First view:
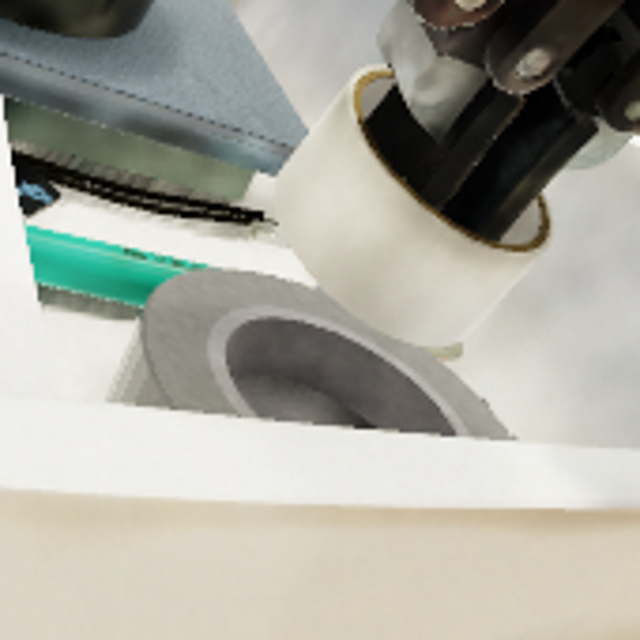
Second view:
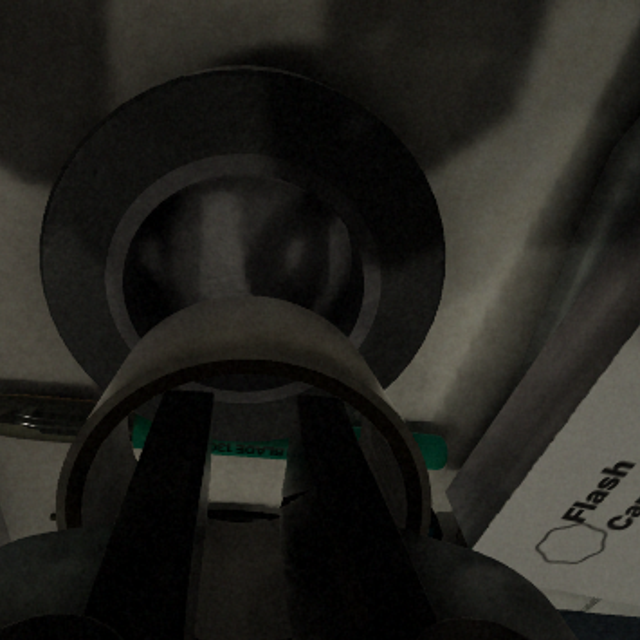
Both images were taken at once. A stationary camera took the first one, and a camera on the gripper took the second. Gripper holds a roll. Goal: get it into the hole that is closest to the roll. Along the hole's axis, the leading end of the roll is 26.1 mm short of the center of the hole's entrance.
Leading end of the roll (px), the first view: x=378, y=248
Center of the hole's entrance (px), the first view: x=346, y=401
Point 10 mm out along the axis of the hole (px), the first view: x=370, y=357
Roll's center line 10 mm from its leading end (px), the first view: x=410, y=209
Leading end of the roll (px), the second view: x=245, y=426
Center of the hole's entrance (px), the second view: x=243, y=297
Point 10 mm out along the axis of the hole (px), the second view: x=243, y=321
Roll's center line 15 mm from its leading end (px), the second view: x=245, y=482
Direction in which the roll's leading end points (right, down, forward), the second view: [-0.03, -0.31, 0.95]
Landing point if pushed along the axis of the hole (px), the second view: x=247, y=341
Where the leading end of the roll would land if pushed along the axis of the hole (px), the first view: x=315, y=363
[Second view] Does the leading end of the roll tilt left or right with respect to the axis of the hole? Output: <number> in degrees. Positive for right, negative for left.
-1
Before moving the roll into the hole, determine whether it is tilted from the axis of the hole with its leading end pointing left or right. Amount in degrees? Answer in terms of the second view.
1° left
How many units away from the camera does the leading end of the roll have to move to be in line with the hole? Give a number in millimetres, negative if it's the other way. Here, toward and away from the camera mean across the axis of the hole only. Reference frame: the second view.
-10.6
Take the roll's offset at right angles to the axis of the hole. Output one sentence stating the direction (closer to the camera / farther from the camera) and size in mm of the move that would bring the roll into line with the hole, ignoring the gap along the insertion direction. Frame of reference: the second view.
Move it 10.6 mm closer to the camera.
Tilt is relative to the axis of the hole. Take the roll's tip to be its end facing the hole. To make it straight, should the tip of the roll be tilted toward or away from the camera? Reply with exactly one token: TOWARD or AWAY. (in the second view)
TOWARD
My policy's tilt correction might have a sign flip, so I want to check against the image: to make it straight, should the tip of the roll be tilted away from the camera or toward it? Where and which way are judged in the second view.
The tip should be tilted toward the camera.
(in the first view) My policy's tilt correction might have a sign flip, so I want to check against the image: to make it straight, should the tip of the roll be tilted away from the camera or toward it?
The tip should be tilted toward the camera.
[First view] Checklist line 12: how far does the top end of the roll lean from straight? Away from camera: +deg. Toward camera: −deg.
-9°
